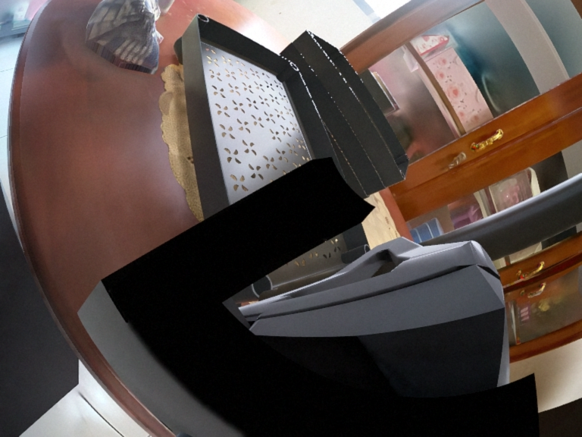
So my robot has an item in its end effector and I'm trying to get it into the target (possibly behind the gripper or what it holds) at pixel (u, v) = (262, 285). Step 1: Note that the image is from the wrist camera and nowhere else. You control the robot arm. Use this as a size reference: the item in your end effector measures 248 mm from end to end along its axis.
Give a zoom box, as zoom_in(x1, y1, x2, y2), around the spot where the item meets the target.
zoom_in(220, 250, 320, 350)
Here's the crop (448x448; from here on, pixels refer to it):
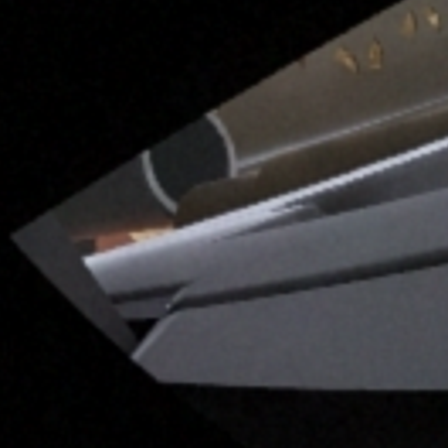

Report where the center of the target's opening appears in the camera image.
(190, 159)

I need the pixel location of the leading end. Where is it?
(209, 232)

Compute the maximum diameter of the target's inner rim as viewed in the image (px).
99 px

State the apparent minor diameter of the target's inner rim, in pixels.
74 px

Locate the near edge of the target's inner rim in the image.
(152, 166)

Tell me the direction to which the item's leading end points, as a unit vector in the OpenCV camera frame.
[-0.72, 0.35, 0.60]

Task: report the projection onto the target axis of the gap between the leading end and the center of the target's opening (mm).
1 mm

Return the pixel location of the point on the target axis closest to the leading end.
(196, 157)

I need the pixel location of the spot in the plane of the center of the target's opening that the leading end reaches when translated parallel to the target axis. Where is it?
(203, 233)

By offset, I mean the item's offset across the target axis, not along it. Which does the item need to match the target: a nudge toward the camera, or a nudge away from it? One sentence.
It needs a nudge away from the camera.

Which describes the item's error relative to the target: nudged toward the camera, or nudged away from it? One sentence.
It's nudged toward the camera.
